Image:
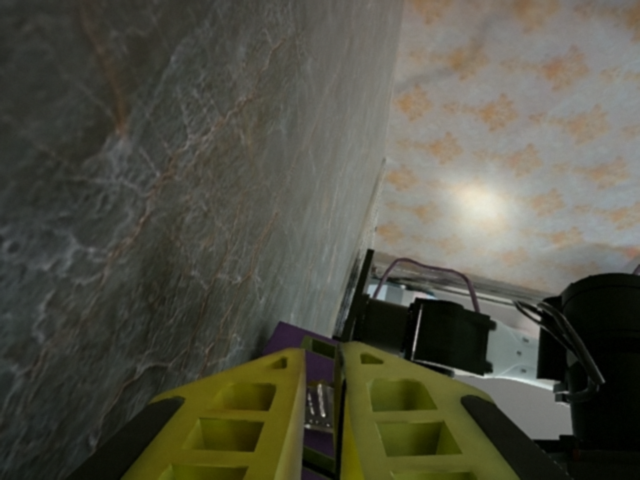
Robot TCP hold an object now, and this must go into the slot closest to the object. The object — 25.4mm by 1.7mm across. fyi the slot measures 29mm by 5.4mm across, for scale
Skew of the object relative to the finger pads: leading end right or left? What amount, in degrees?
Right, 1.8°
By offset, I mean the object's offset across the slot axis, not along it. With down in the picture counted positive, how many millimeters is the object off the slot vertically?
-7.7 mm
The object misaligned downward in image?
No
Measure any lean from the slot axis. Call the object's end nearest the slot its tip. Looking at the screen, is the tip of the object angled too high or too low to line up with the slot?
Too high
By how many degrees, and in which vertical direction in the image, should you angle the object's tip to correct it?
3.6° down
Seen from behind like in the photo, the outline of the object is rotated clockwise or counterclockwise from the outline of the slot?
counterclockwise
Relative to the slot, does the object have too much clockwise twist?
No.
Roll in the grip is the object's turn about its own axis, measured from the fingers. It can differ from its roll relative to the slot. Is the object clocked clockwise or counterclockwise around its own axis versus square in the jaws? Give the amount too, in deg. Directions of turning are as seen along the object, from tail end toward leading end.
Clockwise, 10.0°
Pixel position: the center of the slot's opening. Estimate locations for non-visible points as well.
(303, 456)
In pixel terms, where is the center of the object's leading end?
(325, 430)
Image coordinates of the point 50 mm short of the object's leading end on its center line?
(322, 383)
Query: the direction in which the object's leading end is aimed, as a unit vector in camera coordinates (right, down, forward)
[0.03, 0.64, 0.77]
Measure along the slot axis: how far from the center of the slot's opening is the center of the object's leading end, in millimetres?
Unclear from nearly end-on: about 0 to 12 mm. A side view would settle it.
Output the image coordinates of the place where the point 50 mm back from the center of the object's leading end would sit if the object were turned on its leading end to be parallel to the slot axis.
(324, 371)
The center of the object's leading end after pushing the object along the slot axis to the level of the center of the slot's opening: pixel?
(325, 431)
